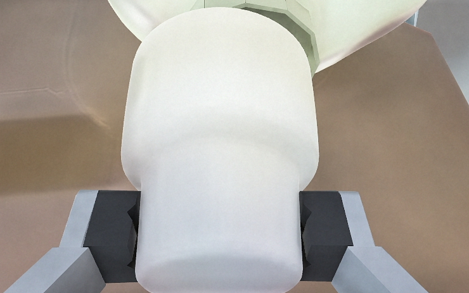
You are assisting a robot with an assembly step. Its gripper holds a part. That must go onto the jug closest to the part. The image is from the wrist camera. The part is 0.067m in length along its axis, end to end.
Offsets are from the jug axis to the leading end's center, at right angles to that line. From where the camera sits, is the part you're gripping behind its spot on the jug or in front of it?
In front

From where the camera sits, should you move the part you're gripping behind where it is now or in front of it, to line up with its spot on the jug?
Behind

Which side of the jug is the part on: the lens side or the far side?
the lens side

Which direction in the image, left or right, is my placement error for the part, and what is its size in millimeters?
Left, 9.0 mm

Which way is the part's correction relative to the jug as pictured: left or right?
Right

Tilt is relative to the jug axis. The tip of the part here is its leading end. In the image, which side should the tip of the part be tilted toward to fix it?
Left

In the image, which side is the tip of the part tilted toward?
Right
